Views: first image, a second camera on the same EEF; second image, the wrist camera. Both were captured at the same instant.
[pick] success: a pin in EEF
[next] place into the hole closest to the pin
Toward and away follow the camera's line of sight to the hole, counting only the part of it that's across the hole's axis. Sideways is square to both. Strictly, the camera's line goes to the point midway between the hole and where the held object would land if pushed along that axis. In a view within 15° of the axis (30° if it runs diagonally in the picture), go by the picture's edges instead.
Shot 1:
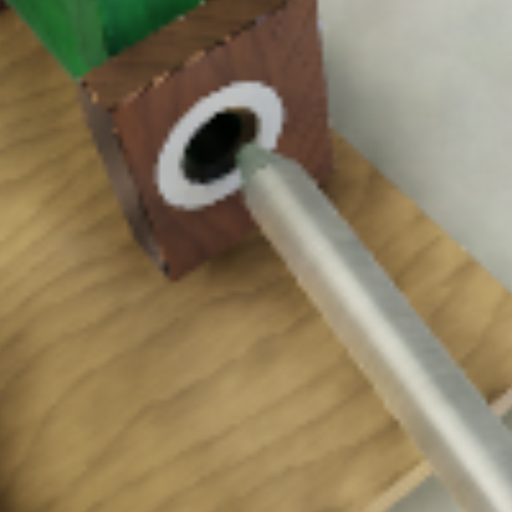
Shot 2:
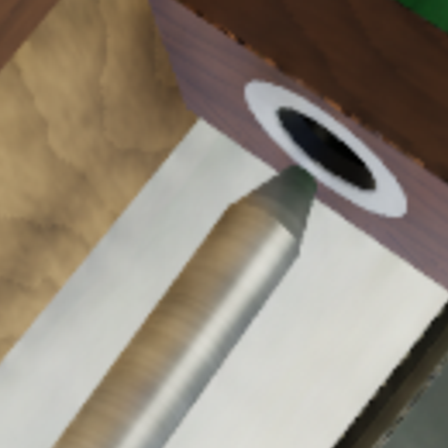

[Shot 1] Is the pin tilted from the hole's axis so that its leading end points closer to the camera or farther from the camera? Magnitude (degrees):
farther, 9°

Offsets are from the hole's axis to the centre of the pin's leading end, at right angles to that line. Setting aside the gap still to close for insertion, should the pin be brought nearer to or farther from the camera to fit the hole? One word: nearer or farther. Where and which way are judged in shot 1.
nearer

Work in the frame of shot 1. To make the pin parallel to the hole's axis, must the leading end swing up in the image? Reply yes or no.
no

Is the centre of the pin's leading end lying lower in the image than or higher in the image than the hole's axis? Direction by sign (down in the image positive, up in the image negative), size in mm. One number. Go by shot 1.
-2.1

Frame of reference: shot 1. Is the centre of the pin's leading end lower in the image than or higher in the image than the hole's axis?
higher
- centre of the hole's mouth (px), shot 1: (220, 145)
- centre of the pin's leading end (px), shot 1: (248, 152)
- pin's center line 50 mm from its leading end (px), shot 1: (453, 426)
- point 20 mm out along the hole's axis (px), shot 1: (310, 237)
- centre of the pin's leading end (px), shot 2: (304, 174)
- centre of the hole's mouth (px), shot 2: (326, 149)
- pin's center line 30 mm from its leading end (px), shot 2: (141, 401)
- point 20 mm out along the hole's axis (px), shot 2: (204, 298)
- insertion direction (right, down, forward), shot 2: [0.63, -0.77, 0.07]
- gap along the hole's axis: 2.9 mm
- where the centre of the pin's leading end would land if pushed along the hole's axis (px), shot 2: (321, 153)
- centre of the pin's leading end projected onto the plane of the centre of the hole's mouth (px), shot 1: (236, 140)
